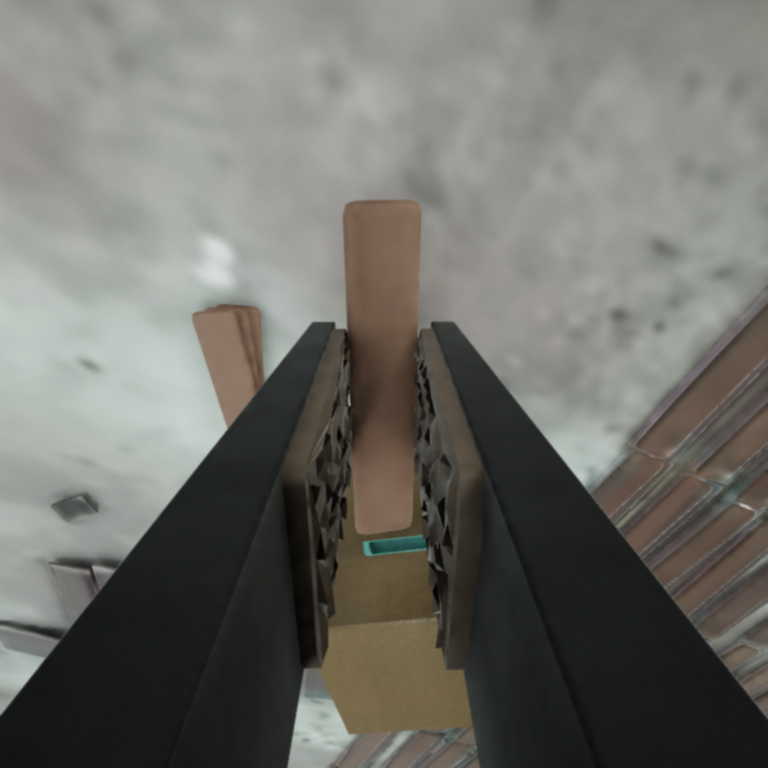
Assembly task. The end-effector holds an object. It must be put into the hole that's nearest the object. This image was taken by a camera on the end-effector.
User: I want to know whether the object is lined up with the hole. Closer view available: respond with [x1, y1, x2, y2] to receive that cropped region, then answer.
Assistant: [190, 280, 540, 630]
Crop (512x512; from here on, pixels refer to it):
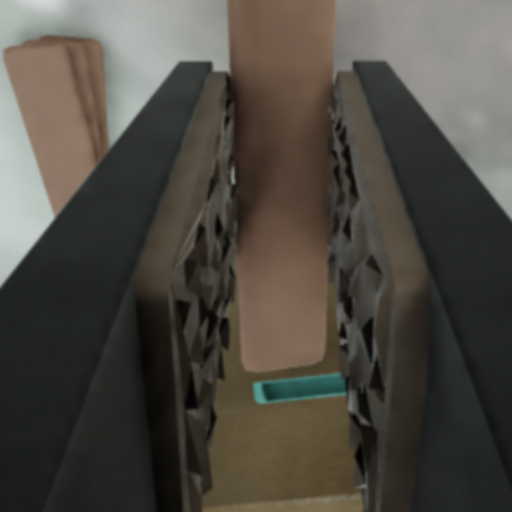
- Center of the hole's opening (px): (306, 387)
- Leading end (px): (284, 368)
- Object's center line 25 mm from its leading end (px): (284, 220)
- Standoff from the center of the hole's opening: 10.3 mm
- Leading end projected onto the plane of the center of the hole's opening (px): (296, 414)

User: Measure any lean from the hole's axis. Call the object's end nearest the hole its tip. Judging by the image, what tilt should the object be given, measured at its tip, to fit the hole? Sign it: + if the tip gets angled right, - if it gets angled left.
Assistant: 11°

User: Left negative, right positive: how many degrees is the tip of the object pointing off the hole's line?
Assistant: -11°

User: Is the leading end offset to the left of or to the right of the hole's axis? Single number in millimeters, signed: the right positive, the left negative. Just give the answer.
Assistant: -2.5

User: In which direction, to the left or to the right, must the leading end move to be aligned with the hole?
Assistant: Right

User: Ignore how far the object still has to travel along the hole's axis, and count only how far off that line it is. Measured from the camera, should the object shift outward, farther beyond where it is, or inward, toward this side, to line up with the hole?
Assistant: Outward

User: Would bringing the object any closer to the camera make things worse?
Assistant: Yes

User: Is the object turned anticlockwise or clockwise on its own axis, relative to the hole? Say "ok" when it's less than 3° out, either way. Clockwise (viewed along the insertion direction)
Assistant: Anticlockwise

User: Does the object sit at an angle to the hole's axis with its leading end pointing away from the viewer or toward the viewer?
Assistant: Toward

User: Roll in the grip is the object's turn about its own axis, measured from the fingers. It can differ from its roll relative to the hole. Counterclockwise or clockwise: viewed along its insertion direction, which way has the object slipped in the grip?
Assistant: It has slipped counterclockwise in the grip.

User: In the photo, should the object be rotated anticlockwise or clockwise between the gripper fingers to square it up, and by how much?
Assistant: It should be rotated 11° clockwise between the fingers.
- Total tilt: 11°
